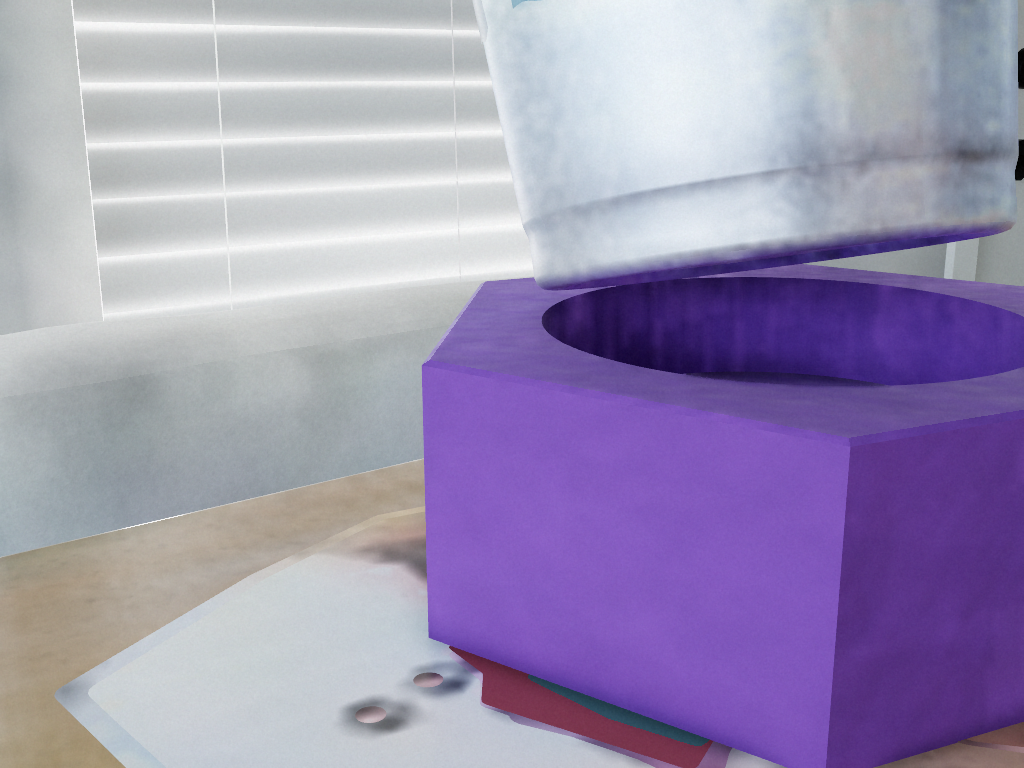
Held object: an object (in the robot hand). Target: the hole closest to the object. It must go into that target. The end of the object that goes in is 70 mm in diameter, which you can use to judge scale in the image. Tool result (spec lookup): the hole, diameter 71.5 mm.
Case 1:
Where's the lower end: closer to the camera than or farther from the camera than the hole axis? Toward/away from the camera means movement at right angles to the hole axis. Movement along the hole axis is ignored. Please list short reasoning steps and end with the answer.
Lower end at (767, 263), hole at (785, 320)
Gap along the axis ≈ 8.6 mm
Pushed straight in, it lands at (763, 321)
Its miss has a component of 1.7 px closer to the camera
Scale that way ≈ 1.44 px/mm
Offset = 1.7 / 1.44 = 1.2 mm
Final answer: Closer
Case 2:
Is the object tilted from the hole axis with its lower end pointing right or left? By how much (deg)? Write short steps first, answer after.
Lower end at (767, 263)
30 mm back along its center line: (743, 54)
If it were straight, that would be at (778, 47)
The difference has a component of 35.6 px left
At about 7.27 px/mm, that's 35.6 / 7.27 = 4.9 mm
Its top leans asin(4.9 / 30) = 9° that way, so its lower end points right
Final answer: Right, 9°
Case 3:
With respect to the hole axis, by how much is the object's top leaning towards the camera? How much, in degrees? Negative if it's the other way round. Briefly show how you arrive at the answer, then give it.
If it were straight, the object would be seen about 81° from end-on
It's seen about 92° from end-on
Its top leans 92 - 81 = 11° farther from the camera, so its lower end points closer to the camera
Final answer: -11
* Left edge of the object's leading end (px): (541, 292)
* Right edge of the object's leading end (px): (1013, 231)
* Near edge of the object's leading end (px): (755, 256)
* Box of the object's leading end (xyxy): [537, 229, 1017, 292]
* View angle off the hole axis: 78°
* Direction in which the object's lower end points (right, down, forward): [0.12, 0.99, 0.05]
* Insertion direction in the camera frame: [0.00, 0.96, 0.27]
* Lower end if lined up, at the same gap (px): (789, 262)
